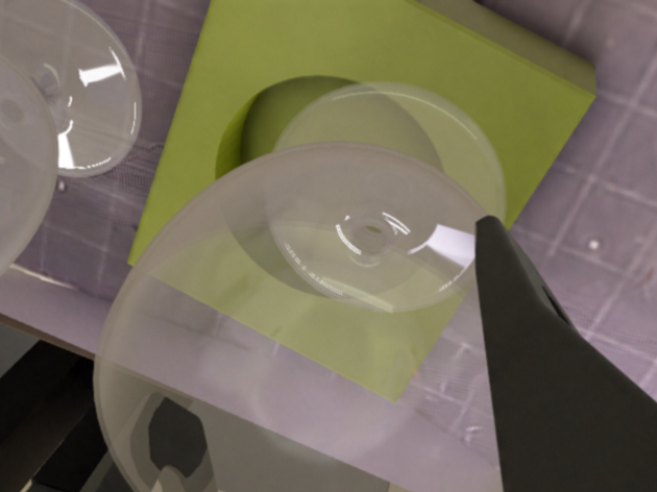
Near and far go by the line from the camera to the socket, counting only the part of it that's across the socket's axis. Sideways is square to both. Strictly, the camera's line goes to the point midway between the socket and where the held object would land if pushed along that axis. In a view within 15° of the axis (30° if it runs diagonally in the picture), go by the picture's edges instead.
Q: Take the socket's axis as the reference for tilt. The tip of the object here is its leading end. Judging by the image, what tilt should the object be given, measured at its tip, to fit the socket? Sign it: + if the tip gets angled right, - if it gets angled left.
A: 3°
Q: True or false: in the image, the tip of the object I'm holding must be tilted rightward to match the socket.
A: True
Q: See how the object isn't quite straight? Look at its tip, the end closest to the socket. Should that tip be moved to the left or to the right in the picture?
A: Right
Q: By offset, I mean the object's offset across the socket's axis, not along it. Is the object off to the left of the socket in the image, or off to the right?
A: It's off to the right.
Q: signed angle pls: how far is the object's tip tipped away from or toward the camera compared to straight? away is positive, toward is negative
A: +6°
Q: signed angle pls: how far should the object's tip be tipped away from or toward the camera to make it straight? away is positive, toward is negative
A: -6°
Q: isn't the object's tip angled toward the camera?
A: no
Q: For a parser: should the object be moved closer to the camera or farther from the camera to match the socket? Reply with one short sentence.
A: It should be moved farther from the camera.
